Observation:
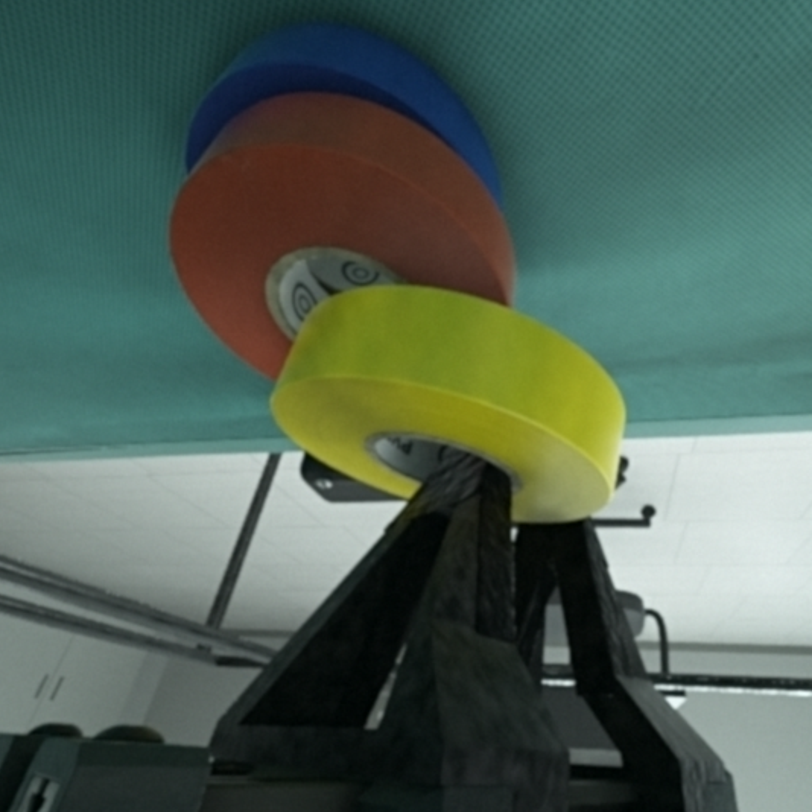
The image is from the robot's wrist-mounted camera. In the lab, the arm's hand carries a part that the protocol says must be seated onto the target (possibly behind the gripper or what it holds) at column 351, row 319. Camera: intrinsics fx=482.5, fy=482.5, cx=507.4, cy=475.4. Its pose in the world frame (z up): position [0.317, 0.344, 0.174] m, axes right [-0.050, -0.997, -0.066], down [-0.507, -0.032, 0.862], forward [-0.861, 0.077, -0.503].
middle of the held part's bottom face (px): (464, 398)
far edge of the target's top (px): (344, 412)
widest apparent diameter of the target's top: 370 px
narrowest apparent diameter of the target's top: 240 px
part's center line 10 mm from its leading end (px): (453, 434)
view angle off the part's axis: 63.5°
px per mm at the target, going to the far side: 3.1
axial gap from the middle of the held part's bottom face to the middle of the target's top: 11.4 mm
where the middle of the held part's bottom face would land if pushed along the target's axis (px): (469, 363)
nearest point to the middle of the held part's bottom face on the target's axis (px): (339, 355)

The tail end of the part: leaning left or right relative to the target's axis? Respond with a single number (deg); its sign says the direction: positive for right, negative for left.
-4.9

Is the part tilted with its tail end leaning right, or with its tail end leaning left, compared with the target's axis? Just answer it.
left

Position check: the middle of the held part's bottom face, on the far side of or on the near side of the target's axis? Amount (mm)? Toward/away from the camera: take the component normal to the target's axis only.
3.1 mm to the far side

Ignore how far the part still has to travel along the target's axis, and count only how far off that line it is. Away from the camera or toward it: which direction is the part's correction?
Toward the camera.

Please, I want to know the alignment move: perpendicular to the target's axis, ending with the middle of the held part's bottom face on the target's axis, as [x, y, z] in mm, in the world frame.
[13.7, 26.3, 0.0]

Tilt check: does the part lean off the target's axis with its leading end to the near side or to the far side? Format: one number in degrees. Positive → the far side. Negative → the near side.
-13.0

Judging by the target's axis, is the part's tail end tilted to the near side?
no

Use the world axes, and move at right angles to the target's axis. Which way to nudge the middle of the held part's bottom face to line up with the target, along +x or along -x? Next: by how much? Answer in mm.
13.7 mm +x

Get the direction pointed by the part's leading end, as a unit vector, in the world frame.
[0.18, -0.16, -0.97]
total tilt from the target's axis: 13.9°
